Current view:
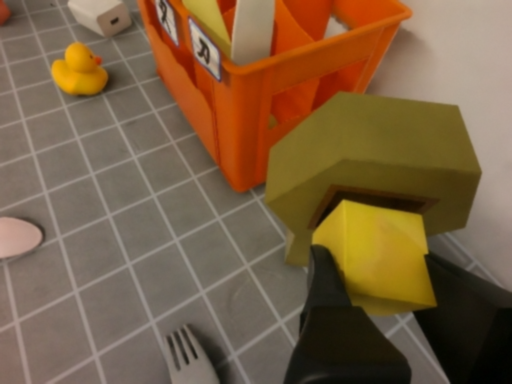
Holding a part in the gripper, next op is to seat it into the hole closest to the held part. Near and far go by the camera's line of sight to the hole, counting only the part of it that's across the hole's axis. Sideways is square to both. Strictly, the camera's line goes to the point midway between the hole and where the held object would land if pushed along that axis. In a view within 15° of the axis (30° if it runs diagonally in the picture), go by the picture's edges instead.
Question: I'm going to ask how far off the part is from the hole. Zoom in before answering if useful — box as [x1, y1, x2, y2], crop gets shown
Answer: [280, 130, 480, 330]
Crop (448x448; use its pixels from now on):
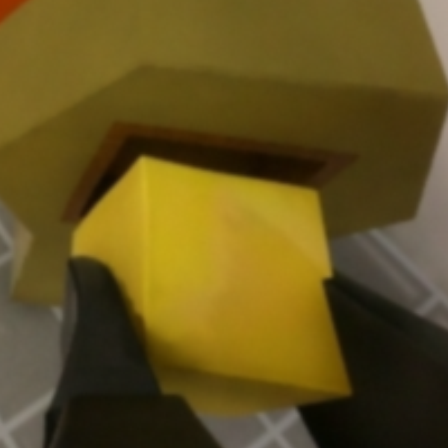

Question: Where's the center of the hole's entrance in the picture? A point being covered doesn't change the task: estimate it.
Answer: [189, 192]

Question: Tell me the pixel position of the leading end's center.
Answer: [183, 209]

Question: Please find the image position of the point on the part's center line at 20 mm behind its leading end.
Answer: [192, 309]

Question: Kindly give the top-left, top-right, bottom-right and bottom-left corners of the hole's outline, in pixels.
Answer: [127, 134], [337, 160], [236, 237], [76, 217]

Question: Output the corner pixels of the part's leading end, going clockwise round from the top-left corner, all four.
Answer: [141, 153], [323, 188], [215, 252], [70, 227]

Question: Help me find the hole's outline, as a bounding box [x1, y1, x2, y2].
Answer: [76, 134, 337, 237]

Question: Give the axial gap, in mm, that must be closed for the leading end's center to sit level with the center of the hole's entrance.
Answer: 7.6 mm

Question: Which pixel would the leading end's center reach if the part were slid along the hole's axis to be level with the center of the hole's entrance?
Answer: [180, 175]

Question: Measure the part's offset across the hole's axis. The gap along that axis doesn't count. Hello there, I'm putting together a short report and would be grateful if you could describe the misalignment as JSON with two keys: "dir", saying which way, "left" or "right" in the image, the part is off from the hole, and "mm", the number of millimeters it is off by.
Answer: {"dir": "left", "mm": 1.6}

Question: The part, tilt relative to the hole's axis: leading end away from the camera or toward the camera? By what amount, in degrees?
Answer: 1 degree away

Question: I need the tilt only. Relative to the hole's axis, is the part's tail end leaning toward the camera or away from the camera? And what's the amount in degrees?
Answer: 1 degree toward

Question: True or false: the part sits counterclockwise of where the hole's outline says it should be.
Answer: False.

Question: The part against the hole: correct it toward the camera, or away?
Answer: away

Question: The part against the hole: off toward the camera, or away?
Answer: toward the camera

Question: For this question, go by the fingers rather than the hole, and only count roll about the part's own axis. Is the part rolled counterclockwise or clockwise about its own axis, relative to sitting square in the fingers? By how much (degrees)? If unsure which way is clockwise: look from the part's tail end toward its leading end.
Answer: 9 degrees clockwise
